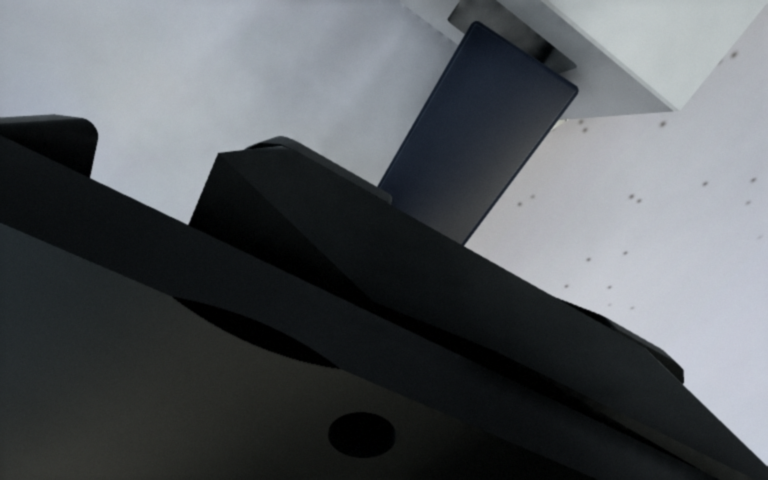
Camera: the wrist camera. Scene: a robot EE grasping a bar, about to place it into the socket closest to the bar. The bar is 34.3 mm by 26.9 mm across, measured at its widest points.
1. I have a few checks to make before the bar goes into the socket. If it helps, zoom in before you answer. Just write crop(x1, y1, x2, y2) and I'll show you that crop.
crop(370, 0, 730, 360)
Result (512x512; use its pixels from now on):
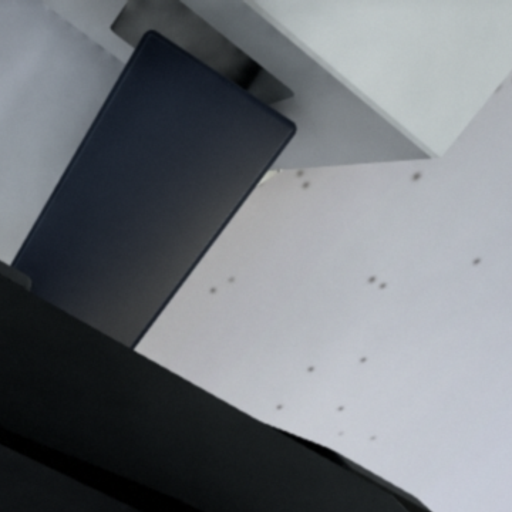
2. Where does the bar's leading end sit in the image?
(208, 88)
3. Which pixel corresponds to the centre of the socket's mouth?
(193, 58)
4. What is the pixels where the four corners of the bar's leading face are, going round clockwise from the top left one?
(149, 23), (304, 126), (253, 136), (133, 58)
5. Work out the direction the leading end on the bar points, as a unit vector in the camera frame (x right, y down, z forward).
[0.50, -0.79, -0.36]
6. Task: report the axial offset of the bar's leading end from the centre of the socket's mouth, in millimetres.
2.4 mm
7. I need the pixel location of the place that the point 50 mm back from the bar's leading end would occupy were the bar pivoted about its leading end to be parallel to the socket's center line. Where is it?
(78, 289)
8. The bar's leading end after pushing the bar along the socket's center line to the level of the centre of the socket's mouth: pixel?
(215, 77)
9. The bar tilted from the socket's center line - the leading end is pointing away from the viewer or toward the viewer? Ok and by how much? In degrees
toward, 7°
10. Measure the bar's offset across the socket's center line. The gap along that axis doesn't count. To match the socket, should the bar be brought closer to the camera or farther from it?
Closer
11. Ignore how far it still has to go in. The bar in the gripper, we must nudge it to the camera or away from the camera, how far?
To the camera, 1.8 mm.
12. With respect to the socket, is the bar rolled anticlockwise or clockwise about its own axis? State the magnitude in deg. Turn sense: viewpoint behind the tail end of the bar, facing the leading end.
anticlockwise, 8°
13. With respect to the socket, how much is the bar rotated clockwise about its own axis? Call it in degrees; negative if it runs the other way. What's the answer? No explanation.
-8
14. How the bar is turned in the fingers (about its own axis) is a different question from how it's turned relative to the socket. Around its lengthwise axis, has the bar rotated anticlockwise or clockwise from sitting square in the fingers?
anticlockwise
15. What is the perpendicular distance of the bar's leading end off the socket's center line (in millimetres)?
6.2 mm
